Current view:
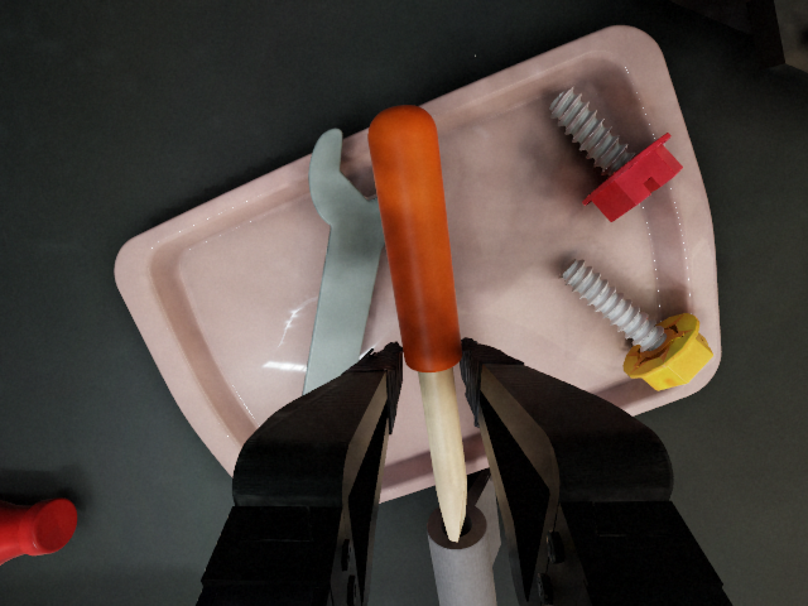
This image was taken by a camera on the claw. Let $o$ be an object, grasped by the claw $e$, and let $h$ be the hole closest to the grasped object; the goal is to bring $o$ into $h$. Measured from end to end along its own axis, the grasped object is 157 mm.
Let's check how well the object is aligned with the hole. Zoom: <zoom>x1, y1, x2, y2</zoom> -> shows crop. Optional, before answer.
<zoom>380, 420, 540, 580</zoom>
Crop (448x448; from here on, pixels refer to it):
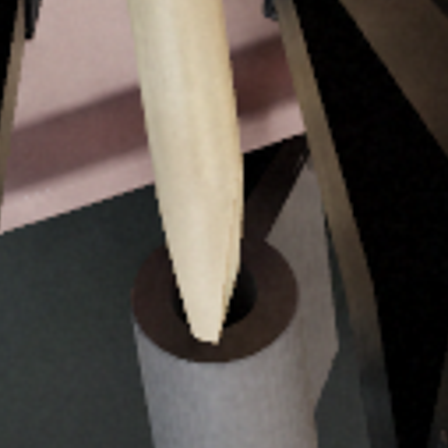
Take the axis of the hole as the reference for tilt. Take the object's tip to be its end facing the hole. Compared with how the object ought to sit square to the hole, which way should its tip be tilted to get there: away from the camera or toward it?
Toward it
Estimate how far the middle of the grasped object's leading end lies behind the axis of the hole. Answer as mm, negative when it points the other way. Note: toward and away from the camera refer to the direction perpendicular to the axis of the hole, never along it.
-5.7
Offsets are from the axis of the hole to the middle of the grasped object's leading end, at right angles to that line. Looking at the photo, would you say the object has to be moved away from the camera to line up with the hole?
Yes
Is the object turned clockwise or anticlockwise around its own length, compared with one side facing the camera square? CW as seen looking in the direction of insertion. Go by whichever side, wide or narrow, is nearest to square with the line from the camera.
Clockwise
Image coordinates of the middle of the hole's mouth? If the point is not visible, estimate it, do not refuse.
(213, 291)
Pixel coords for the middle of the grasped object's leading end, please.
(216, 304)
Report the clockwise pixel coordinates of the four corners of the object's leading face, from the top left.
(214, 265), (239, 270), (218, 346), (192, 340)
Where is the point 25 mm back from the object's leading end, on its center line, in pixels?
(197, 168)
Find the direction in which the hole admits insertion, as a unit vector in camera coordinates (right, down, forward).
[0.15, 0.95, 0.29]
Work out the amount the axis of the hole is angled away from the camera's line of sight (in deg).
45
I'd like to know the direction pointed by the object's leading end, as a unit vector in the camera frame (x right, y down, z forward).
[0.15, 0.93, 0.34]
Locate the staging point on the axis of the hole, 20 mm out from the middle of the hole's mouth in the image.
(197, 181)
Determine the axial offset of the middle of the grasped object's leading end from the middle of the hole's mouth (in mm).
3.4
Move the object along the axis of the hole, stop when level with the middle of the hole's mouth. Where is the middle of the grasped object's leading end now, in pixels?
(219, 322)
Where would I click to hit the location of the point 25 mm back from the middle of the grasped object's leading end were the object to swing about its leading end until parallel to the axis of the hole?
(196, 160)
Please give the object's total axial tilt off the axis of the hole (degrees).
3
